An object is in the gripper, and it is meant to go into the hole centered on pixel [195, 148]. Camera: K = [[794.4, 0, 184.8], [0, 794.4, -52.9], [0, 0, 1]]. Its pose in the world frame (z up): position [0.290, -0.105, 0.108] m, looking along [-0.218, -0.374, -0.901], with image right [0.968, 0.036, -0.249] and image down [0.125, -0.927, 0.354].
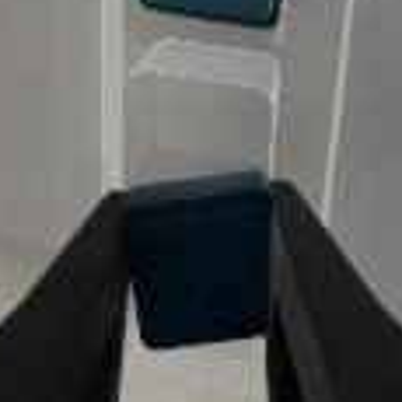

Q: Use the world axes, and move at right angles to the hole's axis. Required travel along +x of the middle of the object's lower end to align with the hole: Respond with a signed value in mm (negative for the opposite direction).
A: -3.7
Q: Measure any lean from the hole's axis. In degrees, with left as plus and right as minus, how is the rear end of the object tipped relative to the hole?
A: -9°
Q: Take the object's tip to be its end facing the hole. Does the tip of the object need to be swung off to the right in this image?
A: Yes.
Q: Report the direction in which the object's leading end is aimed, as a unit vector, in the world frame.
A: [-0.22, -0.24, -0.94]
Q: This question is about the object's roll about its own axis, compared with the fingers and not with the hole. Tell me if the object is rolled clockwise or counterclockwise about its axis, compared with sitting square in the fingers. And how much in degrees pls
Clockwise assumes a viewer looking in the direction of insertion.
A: 10° counterclockwise
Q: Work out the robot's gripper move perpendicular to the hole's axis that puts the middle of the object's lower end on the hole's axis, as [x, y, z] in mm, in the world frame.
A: [-3.7, 9.5, 0.0]
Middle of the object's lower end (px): (206, 239)
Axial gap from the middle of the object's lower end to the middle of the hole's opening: 7.4 mm
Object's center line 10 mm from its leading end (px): (207, 278)
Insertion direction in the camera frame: [0.25, -0.35, 0.90]
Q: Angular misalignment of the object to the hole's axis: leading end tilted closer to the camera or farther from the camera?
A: Farther
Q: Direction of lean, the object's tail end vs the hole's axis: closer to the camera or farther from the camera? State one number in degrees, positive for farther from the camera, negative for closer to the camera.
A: -17
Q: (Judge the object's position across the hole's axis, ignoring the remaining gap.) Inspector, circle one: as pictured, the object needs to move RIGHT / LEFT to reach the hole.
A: Left
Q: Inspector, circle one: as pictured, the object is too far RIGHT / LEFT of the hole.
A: Right
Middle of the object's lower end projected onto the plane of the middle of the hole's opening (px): (217, 205)
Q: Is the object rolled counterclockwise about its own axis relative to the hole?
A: Yes
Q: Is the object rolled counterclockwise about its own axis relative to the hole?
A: Yes
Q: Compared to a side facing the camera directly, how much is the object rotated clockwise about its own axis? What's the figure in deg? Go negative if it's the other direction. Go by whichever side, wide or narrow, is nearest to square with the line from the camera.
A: -7
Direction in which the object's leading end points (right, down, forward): [0.01, -0.14, 0.99]
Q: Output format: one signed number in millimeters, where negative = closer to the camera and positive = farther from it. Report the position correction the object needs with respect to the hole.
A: -8.3
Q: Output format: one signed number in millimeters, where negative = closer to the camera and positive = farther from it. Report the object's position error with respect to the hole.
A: 8.3
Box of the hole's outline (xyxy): [122, 67, 277, 226]
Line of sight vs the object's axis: 28°
